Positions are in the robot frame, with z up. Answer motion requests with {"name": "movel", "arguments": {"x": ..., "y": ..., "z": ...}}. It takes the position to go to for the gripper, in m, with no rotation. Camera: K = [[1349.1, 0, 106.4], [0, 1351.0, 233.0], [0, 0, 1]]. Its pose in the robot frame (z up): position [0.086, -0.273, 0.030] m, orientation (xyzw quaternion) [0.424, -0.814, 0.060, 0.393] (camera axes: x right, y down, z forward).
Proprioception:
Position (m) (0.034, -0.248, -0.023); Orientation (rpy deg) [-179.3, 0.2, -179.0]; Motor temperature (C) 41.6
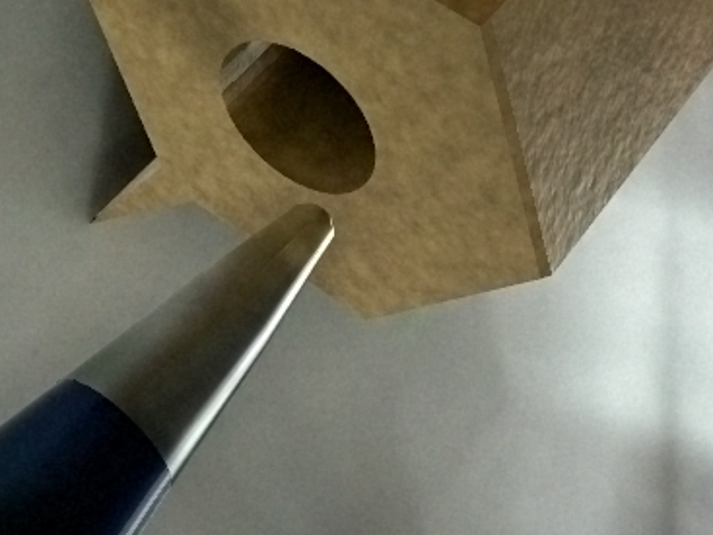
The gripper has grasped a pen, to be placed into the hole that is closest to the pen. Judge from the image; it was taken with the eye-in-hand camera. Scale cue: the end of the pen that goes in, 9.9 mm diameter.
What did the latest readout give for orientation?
[-179.3, 0.2, -179.0]
